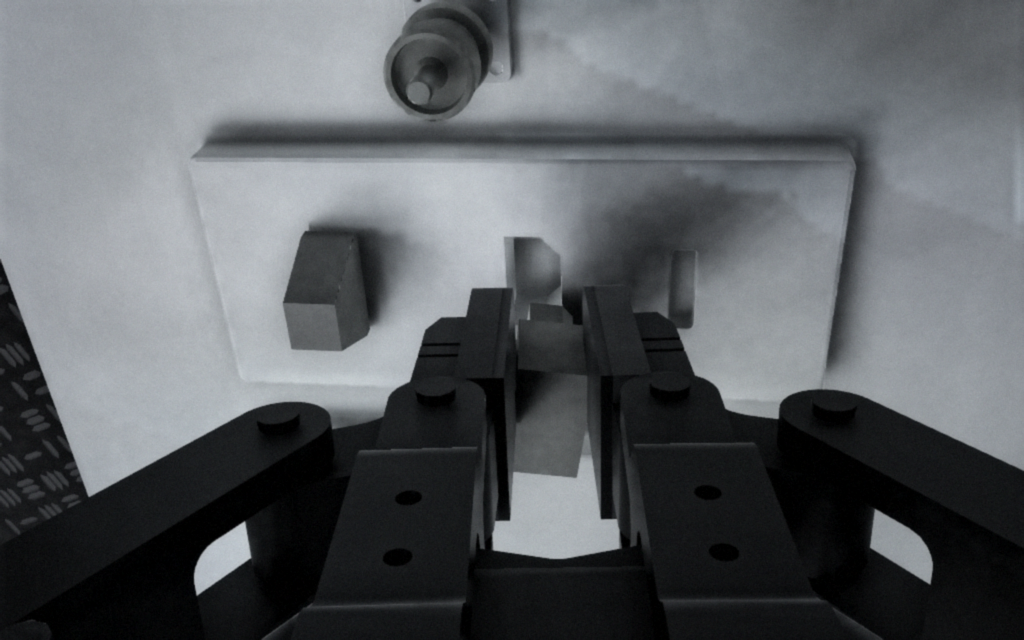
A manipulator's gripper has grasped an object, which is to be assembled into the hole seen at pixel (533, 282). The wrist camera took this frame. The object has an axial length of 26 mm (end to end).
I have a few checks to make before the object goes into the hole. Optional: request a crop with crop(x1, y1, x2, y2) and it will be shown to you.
crop(440, 160, 720, 440)
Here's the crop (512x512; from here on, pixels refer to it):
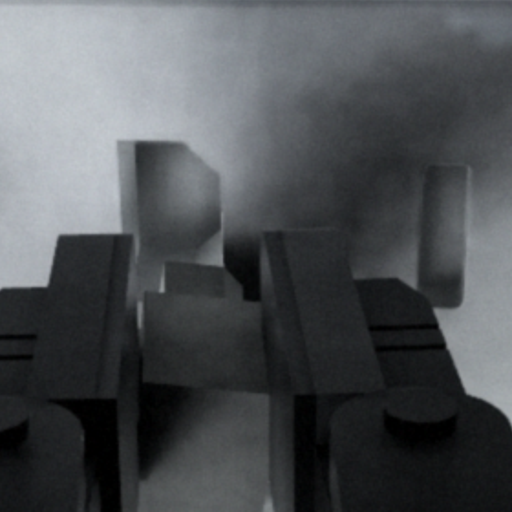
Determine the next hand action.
Swing the object's rear end 6 deg left and 3 deg away from the camera, pivoting on its leading end. Move the object 4.4 mm left and 10.5 mm toward the camera. Then push it straight in.
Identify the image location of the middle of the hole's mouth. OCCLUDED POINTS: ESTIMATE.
[171, 224]
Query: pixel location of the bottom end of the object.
[194, 334]
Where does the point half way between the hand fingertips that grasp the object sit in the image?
[201, 362]
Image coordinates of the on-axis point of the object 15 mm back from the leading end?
[196, 417]
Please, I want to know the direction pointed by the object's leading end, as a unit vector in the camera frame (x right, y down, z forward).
[0.02, -0.51, 0.86]
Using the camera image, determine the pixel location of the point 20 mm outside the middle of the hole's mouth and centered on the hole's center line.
[148, 332]
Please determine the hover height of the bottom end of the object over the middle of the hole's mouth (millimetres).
3.1
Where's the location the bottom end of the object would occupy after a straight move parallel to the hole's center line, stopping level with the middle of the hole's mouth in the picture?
[197, 318]
